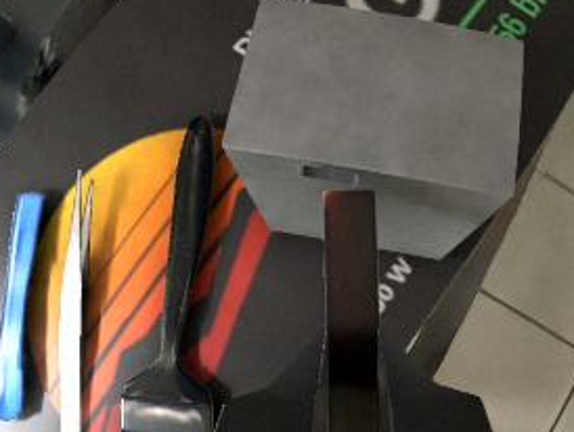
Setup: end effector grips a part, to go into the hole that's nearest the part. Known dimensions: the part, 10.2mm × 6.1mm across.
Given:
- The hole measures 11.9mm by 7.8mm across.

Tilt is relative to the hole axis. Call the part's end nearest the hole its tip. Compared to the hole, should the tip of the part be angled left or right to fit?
Right.
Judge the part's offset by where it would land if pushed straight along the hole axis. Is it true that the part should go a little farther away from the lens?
Yes
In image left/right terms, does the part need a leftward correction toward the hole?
Yes
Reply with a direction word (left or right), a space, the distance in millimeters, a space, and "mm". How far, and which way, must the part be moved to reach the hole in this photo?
left 4.7 mm
